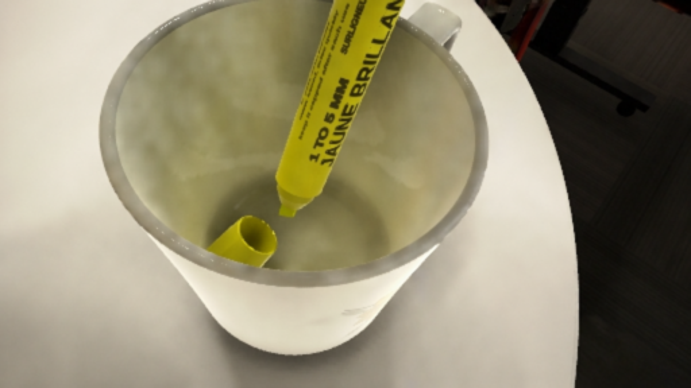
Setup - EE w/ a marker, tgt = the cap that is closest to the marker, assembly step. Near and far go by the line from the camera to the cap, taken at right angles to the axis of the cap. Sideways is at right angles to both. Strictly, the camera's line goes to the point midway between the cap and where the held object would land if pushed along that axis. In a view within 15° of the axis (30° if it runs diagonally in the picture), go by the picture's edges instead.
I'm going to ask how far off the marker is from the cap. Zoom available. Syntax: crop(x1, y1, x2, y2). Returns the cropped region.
crop(180, 110, 350, 280)
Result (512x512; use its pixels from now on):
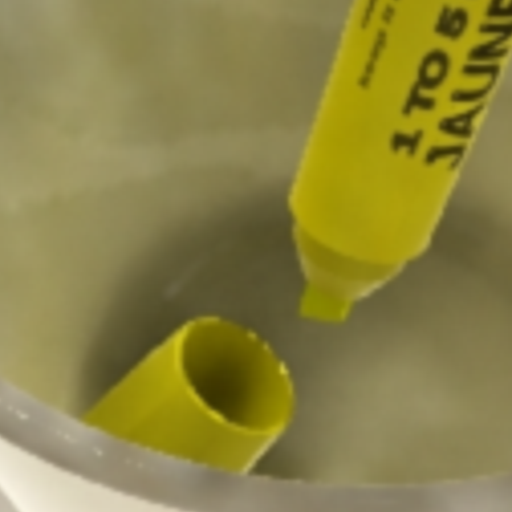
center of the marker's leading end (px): (315, 321)
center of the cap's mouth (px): (236, 375)
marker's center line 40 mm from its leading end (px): (427, 28)
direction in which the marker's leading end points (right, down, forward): [-0.35, 0.76, 0.55]
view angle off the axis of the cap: 52 degrees
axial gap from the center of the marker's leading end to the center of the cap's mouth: 6.9 mm
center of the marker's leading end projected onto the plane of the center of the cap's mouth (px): (280, 355)
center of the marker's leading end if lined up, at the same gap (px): (272, 340)

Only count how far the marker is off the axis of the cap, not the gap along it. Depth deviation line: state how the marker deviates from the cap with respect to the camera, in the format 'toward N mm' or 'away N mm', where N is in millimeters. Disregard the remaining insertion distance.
away 8.4 mm

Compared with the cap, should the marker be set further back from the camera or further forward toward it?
Further forward

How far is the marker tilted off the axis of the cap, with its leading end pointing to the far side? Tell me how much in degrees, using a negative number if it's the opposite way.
6

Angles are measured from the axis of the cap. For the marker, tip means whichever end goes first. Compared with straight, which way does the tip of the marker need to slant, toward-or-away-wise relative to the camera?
Toward the camera

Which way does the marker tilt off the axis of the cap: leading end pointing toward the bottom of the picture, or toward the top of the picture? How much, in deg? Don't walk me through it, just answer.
down, 19 degrees

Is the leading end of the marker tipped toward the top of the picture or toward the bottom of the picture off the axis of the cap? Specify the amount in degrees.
down, 19 degrees
